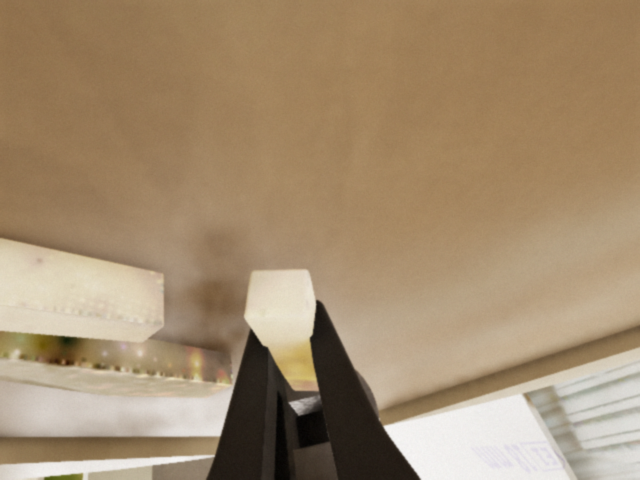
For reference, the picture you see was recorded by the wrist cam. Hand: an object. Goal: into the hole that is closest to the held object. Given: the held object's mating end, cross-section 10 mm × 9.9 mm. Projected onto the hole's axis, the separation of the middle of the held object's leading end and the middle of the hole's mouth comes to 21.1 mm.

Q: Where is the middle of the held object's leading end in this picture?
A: (311, 373)
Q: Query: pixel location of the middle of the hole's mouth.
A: (309, 421)
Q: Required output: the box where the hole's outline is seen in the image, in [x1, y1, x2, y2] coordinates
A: [284, 393, 336, 450]
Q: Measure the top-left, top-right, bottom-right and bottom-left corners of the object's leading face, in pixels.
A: (296, 355), (328, 355), (327, 392), (294, 392)
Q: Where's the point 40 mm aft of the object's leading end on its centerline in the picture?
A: (285, 308)
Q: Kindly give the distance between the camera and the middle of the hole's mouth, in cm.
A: 13.8 cm
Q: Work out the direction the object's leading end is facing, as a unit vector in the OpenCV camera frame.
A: [0.11, 0.56, 0.82]
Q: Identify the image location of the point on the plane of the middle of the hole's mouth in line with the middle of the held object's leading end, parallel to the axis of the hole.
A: (318, 390)
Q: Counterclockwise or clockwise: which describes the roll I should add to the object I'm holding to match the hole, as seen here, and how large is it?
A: Counterclockwise, 11.9°.
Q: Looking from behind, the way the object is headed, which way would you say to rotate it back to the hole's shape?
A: Counterclockwise.
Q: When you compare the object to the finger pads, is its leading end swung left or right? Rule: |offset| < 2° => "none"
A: none
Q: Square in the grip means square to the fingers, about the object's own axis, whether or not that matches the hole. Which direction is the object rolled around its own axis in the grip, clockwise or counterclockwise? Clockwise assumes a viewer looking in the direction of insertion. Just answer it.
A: clockwise
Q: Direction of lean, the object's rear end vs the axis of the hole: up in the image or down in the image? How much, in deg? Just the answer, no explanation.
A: up, 3.0°
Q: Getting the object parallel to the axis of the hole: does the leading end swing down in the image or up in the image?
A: up
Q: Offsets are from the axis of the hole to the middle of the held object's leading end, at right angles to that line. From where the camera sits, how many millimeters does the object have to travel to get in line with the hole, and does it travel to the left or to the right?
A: 2.7 mm, to the left
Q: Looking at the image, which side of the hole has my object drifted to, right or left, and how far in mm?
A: Right, 2.7 mm
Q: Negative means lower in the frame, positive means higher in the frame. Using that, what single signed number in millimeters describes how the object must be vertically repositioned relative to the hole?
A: -8.7 mm
